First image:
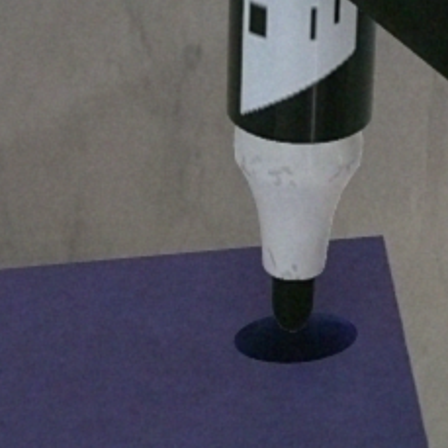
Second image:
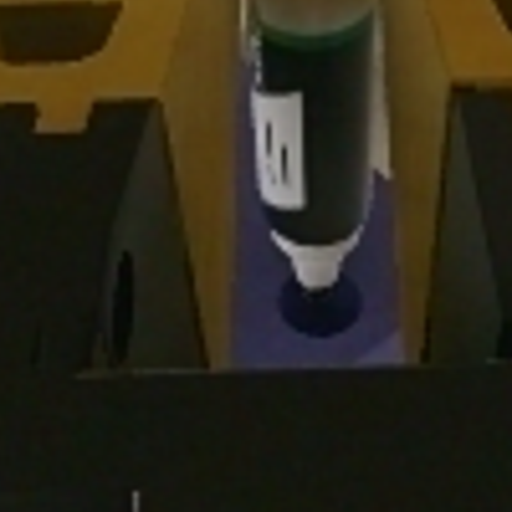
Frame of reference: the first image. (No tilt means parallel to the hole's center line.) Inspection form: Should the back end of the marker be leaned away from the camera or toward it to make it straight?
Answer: The back end should be leaned 5° away from the camera.

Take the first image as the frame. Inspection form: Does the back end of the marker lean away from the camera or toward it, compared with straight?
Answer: The back end leans 5° toward the camera.

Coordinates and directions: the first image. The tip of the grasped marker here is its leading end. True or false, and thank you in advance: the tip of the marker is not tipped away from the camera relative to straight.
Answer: False

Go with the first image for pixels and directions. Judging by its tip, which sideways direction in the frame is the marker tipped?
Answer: Left
